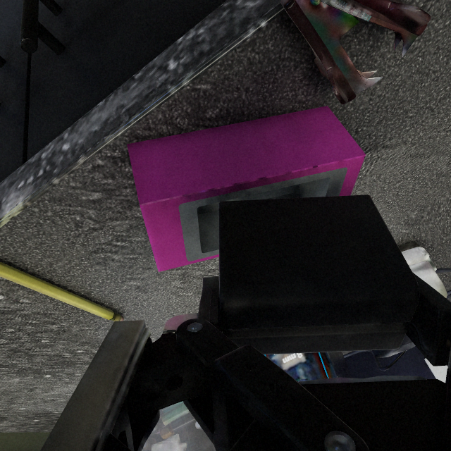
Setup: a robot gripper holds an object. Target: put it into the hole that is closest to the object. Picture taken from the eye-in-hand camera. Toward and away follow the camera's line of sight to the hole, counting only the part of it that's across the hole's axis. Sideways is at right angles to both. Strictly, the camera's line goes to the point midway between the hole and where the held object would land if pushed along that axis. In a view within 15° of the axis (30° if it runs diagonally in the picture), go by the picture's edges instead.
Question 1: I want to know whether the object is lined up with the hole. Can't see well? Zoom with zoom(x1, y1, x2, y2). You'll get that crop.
zoom(120, 110, 400, 390)
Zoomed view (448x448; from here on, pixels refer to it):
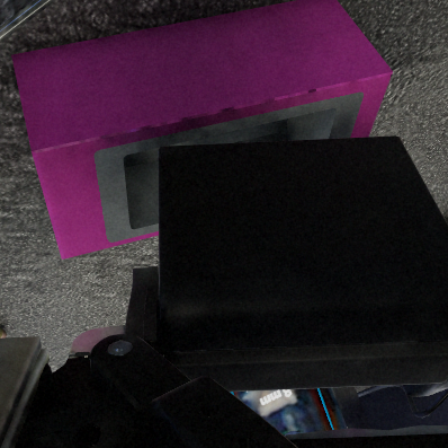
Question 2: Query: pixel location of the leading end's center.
(274, 192)
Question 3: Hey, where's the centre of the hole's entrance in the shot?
(229, 171)
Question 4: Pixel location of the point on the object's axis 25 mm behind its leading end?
(288, 250)
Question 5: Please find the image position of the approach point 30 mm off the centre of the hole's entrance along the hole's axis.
(262, 243)
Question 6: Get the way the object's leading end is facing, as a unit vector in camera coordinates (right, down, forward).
[-0.02, -0.62, 0.78]
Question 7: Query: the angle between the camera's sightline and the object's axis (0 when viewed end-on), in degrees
41
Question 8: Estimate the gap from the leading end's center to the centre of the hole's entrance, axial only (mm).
19.0
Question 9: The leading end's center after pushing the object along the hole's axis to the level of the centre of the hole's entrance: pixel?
(252, 148)
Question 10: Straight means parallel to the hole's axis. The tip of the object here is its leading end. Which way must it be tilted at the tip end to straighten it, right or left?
left
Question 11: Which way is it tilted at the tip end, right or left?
right
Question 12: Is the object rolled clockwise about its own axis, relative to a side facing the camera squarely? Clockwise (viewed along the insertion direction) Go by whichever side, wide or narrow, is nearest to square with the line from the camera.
Yes
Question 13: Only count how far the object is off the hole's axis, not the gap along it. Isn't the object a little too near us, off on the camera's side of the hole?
Yes
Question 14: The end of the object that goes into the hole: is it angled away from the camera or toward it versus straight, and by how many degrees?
Away from the camera, 18°
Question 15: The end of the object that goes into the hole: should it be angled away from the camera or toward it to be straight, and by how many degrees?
Toward the camera, 18°
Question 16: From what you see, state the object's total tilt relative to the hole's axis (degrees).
20
